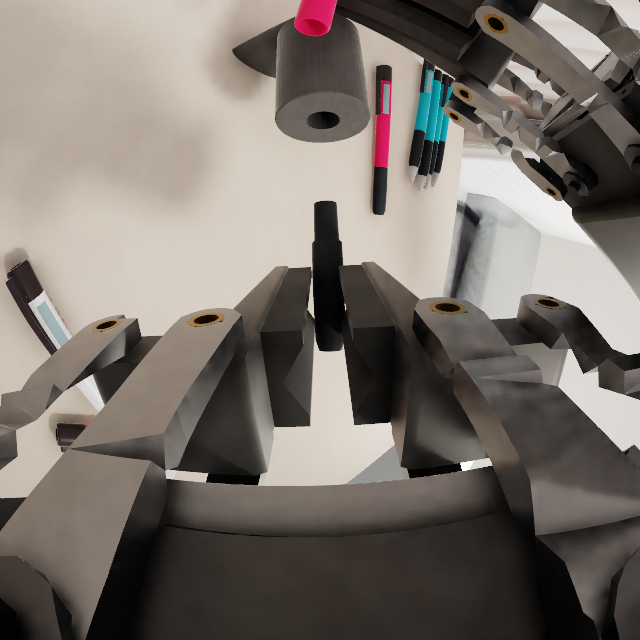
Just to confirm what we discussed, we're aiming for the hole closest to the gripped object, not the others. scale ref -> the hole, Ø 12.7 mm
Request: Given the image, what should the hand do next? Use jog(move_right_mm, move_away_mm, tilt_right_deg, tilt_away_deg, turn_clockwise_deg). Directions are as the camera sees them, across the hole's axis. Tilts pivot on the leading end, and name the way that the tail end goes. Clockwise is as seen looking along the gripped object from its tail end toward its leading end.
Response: jog(0.6, -0.6, 0, -2, 0)
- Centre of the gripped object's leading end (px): [325, 203]
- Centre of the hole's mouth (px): [323, 120]
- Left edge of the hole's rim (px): [305, 121]
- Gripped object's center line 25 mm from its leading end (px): [328, 274]
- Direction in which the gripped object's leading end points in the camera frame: [-0.04, -1.00, -0.05]
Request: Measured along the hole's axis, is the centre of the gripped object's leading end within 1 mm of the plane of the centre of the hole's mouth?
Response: No
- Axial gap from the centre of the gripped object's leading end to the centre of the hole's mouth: 3.46 cm
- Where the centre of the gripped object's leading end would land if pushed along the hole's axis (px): [321, 121]
